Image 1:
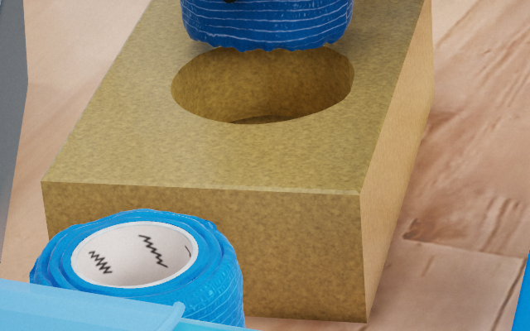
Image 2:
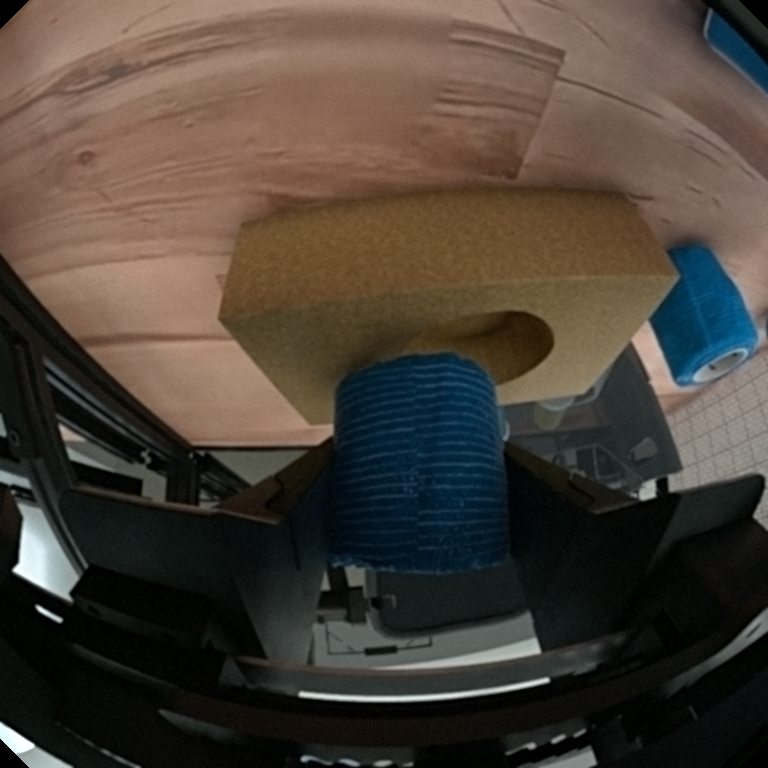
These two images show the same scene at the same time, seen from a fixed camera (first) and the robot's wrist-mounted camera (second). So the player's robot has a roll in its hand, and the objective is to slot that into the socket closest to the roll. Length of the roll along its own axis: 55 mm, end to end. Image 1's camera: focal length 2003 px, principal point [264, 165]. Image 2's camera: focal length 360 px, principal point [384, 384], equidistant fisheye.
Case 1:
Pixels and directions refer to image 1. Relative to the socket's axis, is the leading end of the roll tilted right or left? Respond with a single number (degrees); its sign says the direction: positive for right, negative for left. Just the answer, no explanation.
-2
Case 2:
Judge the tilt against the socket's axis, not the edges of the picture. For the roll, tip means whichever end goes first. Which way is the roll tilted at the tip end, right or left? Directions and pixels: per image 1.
Left
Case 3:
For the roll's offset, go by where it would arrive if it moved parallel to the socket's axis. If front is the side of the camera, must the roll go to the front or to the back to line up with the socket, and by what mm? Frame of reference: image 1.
To the front, 20.9 mm.
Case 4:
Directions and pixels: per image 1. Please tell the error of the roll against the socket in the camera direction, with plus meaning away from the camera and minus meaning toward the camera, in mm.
+20.9 mm
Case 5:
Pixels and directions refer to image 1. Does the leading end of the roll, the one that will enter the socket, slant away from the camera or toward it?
toward
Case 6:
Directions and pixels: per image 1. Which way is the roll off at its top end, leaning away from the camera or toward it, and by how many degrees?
Away from the camera, 4°
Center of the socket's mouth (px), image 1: [264, 79]
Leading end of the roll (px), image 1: [270, 26]
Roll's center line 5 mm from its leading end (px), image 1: [269, 10]
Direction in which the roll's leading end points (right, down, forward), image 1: [0.04, 0.91, 0.42]
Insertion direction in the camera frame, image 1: [0.07, 0.87, 0.49]
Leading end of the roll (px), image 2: [414, 386]
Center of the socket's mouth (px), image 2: [477, 358]
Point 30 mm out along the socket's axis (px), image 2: [495, 450]
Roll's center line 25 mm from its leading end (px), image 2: [416, 465]
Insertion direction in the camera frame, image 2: [-0.08, -0.90, 0.43]
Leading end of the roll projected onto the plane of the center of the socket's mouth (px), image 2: [412, 369]
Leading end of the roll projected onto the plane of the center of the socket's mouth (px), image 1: [271, 45]
